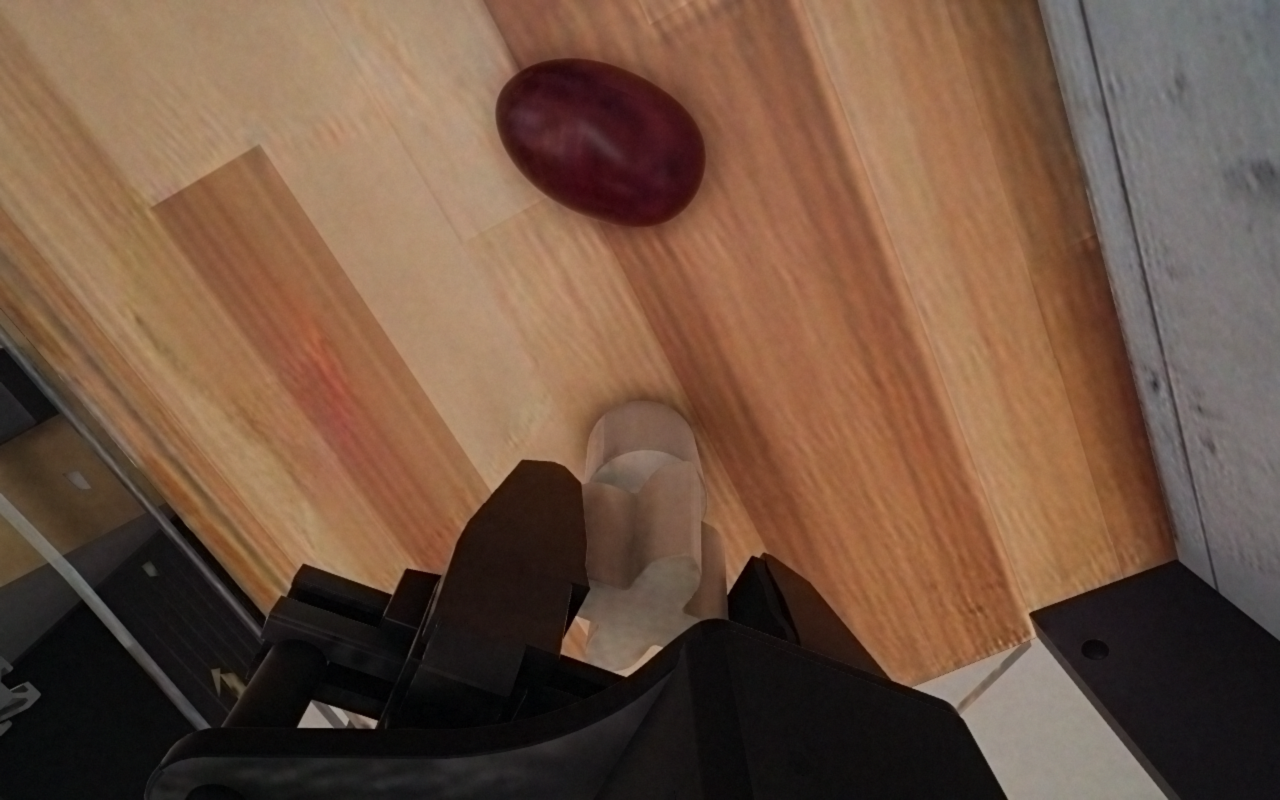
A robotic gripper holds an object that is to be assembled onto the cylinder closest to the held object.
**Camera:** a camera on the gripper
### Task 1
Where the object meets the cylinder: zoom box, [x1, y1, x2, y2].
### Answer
[470, 280, 870, 680]
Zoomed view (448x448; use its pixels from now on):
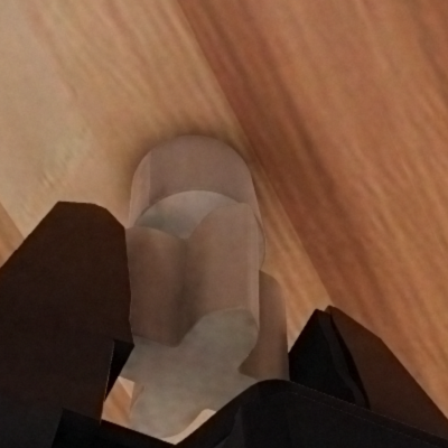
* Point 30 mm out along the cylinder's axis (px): [203, 340]
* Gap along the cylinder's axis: 23.1 mm
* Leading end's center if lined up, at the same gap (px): [201, 316]
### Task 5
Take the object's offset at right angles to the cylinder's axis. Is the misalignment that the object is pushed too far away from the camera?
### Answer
No
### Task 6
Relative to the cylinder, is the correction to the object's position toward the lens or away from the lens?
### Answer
Away from the lens
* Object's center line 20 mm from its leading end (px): [192, 356]
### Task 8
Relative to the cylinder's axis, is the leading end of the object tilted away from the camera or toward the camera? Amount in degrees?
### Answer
Toward, 11°
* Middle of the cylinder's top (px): [196, 252]
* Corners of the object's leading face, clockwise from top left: [107, 232], [249, 199], [287, 303], [155, 330]
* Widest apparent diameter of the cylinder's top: 141 px
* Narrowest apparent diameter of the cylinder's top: 122 px
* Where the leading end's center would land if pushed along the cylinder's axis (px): [194, 208]
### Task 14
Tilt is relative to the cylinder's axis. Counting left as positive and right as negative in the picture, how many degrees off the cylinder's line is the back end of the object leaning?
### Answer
6°
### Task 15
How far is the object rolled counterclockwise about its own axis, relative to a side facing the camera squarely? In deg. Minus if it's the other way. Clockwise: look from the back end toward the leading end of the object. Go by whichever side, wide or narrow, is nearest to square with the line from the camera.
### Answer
+22
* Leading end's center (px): [199, 268]
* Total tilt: 12°
